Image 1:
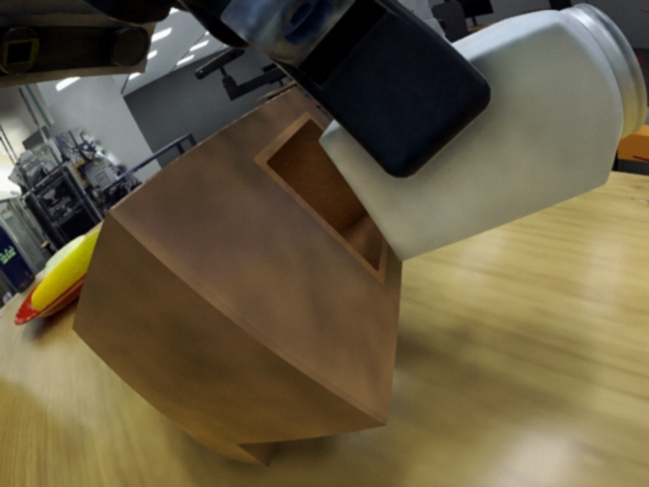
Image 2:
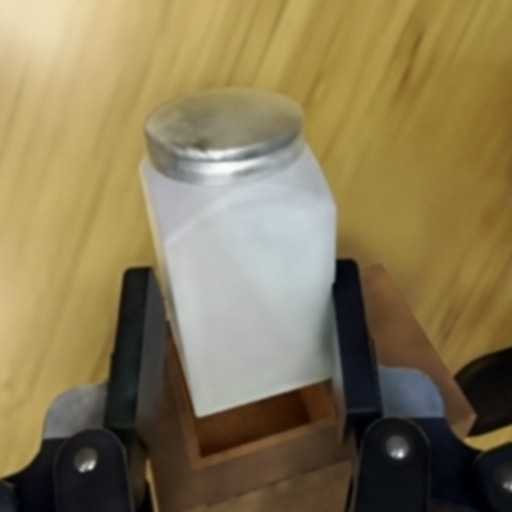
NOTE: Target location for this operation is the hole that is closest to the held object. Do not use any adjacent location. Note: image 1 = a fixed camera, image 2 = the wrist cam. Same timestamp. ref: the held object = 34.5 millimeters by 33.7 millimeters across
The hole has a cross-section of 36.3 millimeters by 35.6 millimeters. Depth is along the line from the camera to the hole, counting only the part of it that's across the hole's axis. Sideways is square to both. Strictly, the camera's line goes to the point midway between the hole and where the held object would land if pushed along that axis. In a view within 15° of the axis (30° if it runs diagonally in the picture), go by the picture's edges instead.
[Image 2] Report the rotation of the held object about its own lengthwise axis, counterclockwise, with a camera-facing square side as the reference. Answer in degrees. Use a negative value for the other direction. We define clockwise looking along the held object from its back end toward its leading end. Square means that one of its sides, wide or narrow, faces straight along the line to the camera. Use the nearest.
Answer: 12.6
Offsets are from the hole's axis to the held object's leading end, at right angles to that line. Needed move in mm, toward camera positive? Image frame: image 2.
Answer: 2.5 mm
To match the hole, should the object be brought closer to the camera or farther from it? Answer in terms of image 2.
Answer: Closer
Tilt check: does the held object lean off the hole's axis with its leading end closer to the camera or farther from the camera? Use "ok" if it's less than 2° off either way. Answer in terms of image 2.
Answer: closer
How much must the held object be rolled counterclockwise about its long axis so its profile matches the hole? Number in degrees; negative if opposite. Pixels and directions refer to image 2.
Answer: -1.1
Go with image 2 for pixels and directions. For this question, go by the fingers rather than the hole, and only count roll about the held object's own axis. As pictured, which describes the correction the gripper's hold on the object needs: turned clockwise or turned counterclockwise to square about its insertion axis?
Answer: It needs to be turned clockwise.
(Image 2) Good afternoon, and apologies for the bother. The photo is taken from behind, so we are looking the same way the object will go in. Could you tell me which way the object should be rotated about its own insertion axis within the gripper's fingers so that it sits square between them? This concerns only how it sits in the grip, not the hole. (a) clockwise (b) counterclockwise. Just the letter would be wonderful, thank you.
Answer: a
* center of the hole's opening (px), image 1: x=340, y=184
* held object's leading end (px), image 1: x=372, y=171
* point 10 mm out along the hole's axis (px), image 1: x=368, y=161
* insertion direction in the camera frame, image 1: [-0.68, 0.48, 0.55]
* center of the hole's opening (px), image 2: x=249, y=377
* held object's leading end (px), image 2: x=246, y=351
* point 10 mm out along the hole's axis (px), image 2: x=247, y=357
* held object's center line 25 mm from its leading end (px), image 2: x=239, y=276
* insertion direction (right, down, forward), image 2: [0.03, 0.68, 0.73]
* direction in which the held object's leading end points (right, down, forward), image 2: [0.05, 0.81, 0.59]
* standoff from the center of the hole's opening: 9.2 mm
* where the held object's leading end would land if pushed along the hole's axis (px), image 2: x=248, y=369
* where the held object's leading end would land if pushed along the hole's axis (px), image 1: x=346, y=191
